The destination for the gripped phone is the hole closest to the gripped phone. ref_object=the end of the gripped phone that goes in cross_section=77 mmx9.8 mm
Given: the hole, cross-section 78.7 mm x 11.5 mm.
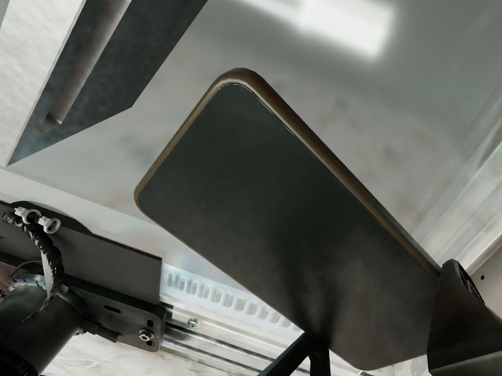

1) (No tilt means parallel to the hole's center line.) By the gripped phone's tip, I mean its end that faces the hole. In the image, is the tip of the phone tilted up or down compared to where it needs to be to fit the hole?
down
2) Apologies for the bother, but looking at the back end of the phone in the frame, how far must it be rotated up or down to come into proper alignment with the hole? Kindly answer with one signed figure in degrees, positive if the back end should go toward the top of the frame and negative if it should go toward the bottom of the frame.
-3°
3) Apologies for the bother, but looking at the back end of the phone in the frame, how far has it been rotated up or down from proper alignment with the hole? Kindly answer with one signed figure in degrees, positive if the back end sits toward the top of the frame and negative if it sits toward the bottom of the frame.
+3°
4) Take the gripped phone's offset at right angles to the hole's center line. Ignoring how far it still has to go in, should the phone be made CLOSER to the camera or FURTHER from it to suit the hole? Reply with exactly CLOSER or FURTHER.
CLOSER
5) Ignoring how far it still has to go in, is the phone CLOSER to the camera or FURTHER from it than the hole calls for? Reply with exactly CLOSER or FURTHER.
FURTHER
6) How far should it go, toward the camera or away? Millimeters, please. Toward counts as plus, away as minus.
+5.7 mm
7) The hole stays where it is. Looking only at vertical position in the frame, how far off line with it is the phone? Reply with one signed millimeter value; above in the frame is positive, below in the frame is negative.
-1.8 mm
